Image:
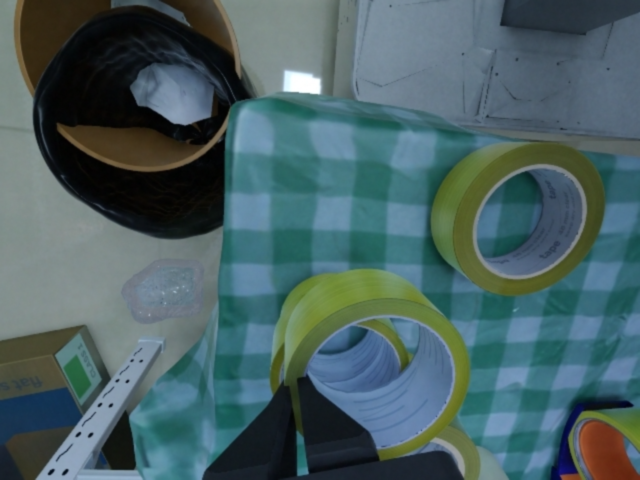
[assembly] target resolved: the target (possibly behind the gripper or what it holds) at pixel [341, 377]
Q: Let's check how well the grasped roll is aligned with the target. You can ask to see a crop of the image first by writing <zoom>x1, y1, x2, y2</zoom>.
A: <zoom>150, 90, 540, 480</zoom>
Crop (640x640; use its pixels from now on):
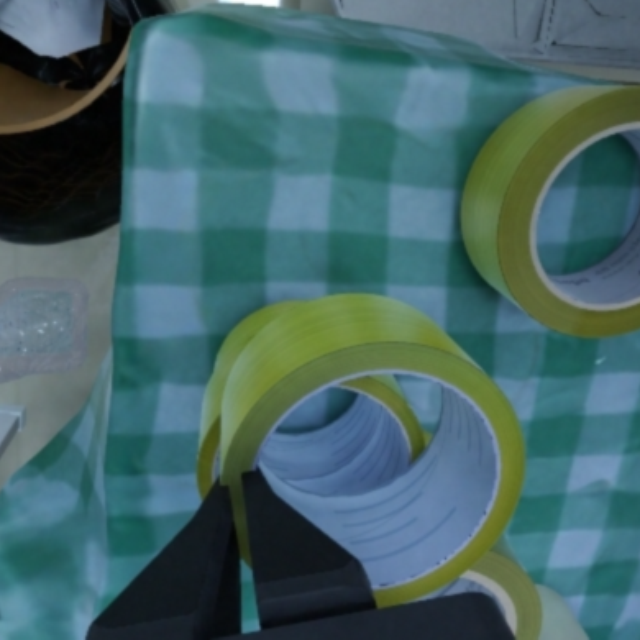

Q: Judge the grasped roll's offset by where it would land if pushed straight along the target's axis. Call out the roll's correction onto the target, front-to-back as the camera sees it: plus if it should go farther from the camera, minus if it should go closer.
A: +25.4 mm

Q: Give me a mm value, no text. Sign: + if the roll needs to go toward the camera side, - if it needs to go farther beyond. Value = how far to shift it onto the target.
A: -25.4

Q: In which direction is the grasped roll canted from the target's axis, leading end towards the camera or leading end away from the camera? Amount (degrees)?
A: Away, 2.7 degrees

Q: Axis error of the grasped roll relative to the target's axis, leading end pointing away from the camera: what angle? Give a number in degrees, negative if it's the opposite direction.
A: 2.7
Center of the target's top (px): [313, 471]
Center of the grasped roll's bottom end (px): [346, 409]
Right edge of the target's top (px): [425, 440]
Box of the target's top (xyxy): [196, 369, 426, 561]
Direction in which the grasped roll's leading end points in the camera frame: [-0.10, -0.25, 0.96]
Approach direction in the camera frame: [-0.09, -0.30, 0.95]
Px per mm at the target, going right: 2.6
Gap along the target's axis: 2.5 mm
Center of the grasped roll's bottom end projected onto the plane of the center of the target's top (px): [344, 405]
